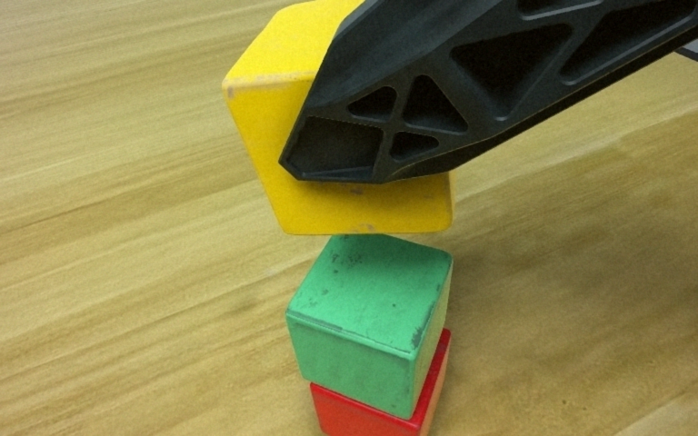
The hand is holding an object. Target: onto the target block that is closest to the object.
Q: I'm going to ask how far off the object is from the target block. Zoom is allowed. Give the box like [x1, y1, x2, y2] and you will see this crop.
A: [140, 76, 500, 436]
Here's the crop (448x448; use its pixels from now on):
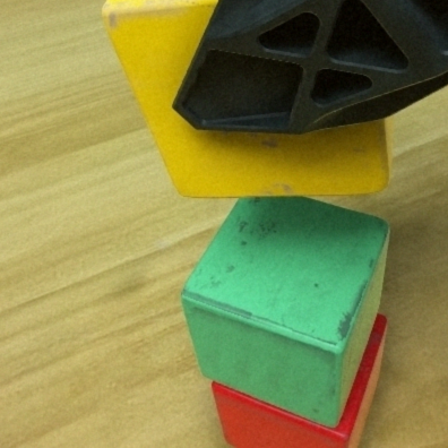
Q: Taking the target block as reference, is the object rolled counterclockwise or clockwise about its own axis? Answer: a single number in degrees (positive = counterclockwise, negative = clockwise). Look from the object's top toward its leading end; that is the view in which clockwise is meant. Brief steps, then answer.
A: Across its leading end, its midline runs from [203, 136] to [394, 126]
Matched to the target block, that would run from [210, 122] to [390, 141]
So it's rolled about 13° counterclockwise
Answer: 13
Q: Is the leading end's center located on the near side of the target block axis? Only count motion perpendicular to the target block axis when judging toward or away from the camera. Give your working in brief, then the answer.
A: Leading end at [294, 131], target block at [288, 254]
Gap along the axis ≈ 34.6 mm
Pushed straight on, it lands at [297, 239]
Its miss has a component of 14.5 px to the far side
Scale that way ≈ 3.22 px/mm
Offset = 14.5 / 3.22 = 4.5 mm
Answer: no
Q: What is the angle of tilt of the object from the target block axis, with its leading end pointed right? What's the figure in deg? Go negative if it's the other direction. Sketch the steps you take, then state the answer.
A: Leading end at [294, 131]
10 mm back along its center line: [285, 91]
If it were straight, that would be at [293, 92]
The difference has a component of 7.5 px left
At about 5.16 px/mm, that's 7.5 / 5.16 = 1.5 mm
Its top leans asin(1.5 / 10) = 9° that way, so its leading end points right
Answer: 9
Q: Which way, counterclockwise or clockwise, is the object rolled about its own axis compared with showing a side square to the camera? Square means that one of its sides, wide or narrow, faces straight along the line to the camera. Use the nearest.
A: clockwise
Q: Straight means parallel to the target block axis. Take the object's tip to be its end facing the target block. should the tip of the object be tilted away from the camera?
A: yes
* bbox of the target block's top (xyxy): [175, 178, 393, 353]
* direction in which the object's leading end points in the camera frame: [0.21, 0.73, 0.65]
